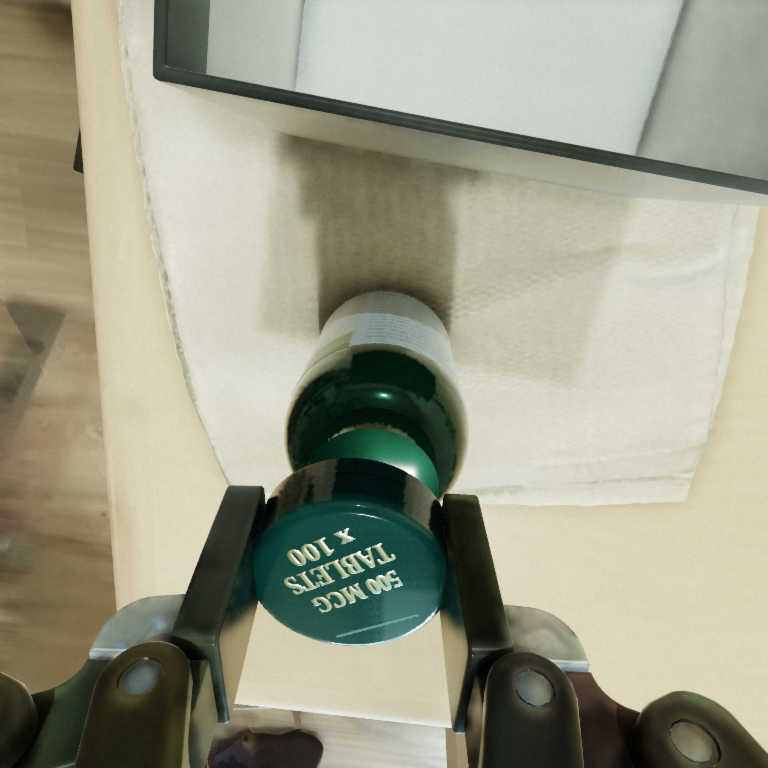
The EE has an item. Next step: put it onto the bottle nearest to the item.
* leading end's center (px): (354, 531)
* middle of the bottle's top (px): (371, 489)
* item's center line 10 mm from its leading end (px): (350, 567)
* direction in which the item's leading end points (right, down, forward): [0.03, -0.48, 0.88]
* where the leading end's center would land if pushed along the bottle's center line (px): (357, 511)
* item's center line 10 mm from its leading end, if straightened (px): (350, 562)
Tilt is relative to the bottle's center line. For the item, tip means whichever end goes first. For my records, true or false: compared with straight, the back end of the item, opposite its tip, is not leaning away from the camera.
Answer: False
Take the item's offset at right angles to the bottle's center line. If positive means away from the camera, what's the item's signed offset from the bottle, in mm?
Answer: +6 mm
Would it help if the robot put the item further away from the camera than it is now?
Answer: No
